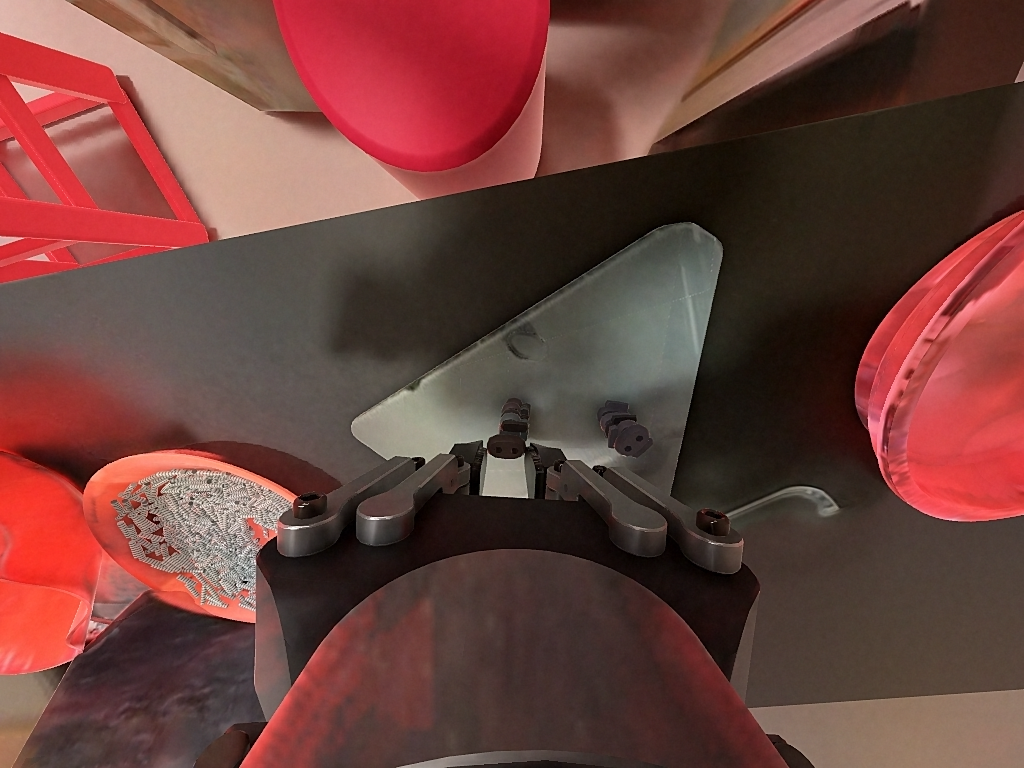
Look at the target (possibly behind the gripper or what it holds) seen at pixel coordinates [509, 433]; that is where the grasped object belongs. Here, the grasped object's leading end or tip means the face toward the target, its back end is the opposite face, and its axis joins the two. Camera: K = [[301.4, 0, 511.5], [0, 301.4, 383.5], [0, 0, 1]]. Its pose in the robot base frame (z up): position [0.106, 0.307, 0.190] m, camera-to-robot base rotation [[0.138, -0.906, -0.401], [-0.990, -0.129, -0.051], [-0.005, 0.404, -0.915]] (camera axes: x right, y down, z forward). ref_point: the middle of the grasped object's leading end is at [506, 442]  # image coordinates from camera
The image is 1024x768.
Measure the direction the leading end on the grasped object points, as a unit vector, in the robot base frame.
[0.03, 0.02, -1.00]

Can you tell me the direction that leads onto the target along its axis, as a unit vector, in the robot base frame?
[0.00, 0.00, -1.00]

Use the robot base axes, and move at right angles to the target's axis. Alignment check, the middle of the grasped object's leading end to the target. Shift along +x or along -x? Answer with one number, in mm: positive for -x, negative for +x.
-0.6

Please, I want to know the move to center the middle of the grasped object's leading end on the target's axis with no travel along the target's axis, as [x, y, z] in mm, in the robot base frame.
[0.6, -1.8, 0.0]

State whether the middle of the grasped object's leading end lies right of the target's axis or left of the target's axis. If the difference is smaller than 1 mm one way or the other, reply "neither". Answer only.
left

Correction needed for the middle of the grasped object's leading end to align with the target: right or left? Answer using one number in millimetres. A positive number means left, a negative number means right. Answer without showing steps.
-1.9

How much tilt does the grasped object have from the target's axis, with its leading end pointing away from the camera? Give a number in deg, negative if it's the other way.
-2

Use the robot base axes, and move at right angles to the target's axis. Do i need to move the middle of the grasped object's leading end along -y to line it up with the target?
yes
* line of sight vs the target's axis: 33°
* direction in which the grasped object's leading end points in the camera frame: [-0.01, -0.44, 0.90]
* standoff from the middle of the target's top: 9.6 mm
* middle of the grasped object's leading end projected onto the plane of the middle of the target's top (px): [506, 433]
